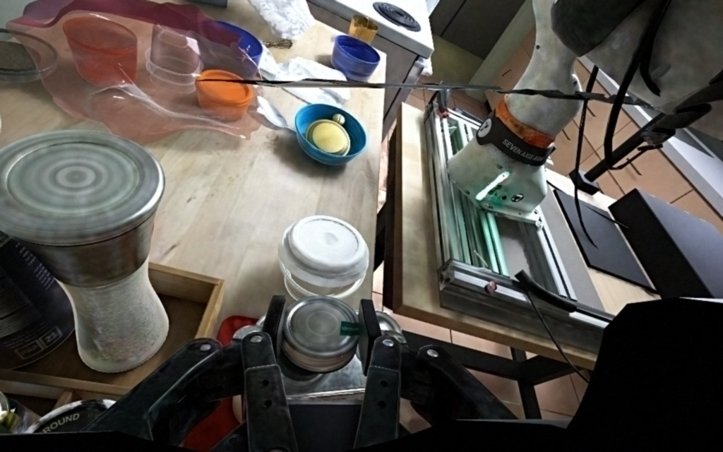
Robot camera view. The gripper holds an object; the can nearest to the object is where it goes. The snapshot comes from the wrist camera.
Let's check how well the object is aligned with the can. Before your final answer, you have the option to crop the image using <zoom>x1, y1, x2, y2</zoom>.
<zoom>200, 252, 400, 452</zoom>
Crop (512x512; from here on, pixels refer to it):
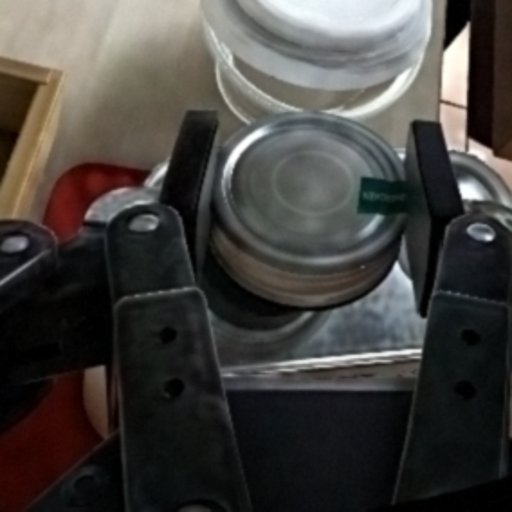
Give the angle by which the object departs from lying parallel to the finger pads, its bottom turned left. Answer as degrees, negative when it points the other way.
3
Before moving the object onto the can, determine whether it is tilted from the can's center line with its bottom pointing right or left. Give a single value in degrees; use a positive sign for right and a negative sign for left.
11
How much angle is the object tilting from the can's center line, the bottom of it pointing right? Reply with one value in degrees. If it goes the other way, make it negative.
11
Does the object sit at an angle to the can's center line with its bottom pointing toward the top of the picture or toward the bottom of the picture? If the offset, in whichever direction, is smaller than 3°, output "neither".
Down
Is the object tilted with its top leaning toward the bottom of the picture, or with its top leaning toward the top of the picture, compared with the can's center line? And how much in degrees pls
19° up
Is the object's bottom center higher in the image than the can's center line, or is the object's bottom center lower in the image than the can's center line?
Lower
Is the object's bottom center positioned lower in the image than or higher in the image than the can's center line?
Lower
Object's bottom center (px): (305,222)
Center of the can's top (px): (269,239)
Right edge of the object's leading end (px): (401,225)
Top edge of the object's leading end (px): (309,149)
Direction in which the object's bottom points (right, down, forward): [-0.19, 0.84, 0.50]
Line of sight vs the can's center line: 24°
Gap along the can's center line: 40.8 mm
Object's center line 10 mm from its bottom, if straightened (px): (319,205)
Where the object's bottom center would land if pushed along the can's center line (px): (257,280)
